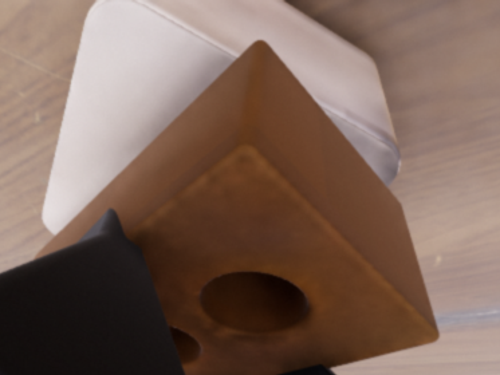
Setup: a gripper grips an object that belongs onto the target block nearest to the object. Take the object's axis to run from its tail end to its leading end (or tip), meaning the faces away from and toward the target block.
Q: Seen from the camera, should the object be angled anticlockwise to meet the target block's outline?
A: Yes
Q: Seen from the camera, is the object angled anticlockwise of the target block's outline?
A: No
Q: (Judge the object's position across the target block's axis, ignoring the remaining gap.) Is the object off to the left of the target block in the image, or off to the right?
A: It's off to the right.
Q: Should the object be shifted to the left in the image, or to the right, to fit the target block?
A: It should be shifted to the left.
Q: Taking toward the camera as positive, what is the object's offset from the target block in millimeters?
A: 5 mm
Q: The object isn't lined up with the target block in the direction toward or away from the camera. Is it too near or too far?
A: Too near
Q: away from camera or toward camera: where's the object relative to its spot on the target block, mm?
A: toward camera, 5 mm
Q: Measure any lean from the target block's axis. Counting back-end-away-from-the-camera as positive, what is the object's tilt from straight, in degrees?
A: -3.8 degrees
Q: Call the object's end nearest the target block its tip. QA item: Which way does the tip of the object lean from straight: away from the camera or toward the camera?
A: The tip leans 3.8° away from the camera.
